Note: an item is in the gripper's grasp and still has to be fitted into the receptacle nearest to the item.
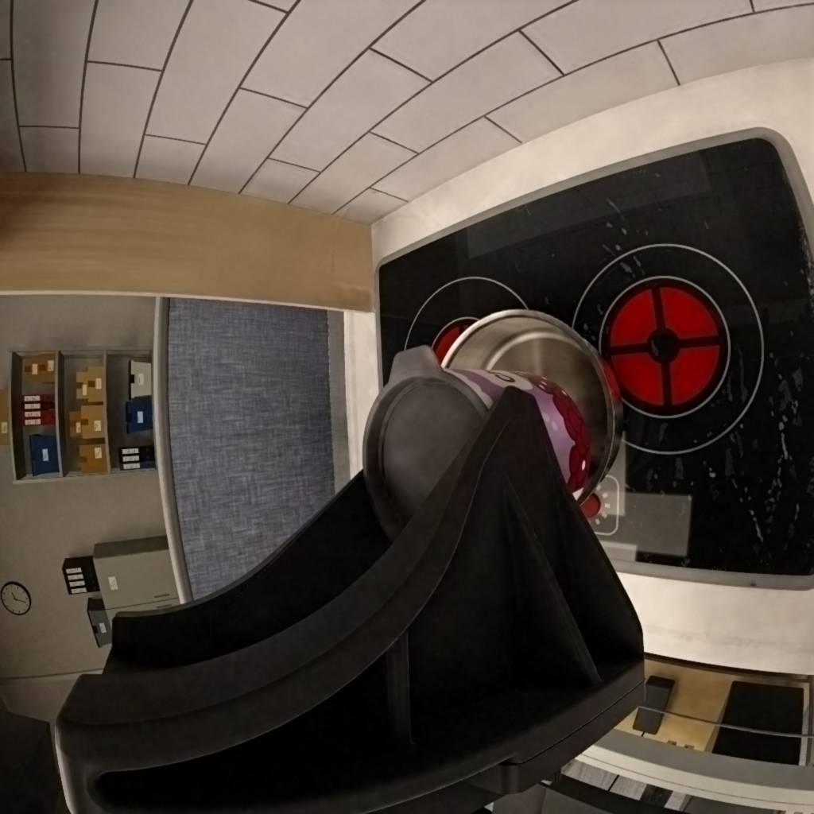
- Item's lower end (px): [519, 450]
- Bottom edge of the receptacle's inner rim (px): [523, 524]
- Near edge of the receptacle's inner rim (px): [607, 400]
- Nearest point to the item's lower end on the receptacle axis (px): [495, 421]
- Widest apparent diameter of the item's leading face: 155 px
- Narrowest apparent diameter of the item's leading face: 129 px
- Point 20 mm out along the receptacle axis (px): [481, 423]
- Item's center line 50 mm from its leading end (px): [432, 469]
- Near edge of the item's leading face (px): [590, 440]

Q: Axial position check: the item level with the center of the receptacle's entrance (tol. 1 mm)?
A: No

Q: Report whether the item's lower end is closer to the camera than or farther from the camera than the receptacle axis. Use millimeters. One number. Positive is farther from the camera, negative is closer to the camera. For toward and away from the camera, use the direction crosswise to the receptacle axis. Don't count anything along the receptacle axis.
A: -9.6
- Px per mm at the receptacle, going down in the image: 2.3
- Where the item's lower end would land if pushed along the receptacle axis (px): [531, 447]
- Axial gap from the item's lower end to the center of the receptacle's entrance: 9.9 mm
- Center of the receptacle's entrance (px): [508, 420]
